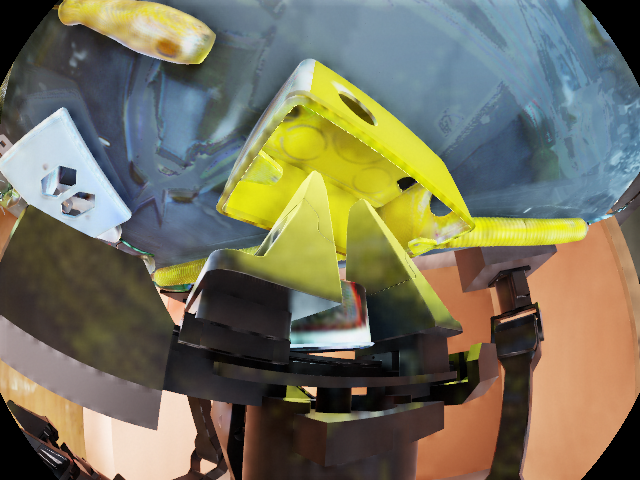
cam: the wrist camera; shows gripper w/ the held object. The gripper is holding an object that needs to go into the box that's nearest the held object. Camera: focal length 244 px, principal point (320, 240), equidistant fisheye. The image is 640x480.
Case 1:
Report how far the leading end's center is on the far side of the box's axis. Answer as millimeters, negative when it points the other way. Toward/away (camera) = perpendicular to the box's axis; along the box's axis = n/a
8

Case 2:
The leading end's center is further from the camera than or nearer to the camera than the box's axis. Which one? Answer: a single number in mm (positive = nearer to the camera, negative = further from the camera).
-8

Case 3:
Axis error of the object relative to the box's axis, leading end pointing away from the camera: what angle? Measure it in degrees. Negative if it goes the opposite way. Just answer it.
1

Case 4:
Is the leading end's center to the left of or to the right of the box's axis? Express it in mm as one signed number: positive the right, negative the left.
-19

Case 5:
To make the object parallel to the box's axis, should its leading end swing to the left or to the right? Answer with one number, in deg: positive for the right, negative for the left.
3

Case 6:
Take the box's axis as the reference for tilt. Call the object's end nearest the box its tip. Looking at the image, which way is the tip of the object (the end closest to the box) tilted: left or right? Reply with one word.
left
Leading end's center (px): (319, 295)
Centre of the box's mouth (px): (360, 218)
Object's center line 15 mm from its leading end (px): (320, 331)
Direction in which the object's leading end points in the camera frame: [-0.05, -0.87, 0.49]
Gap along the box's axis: 32 mm
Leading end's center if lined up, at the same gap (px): (366, 288)
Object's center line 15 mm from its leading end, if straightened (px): (318, 332)
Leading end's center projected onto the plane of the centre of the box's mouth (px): (319, 229)
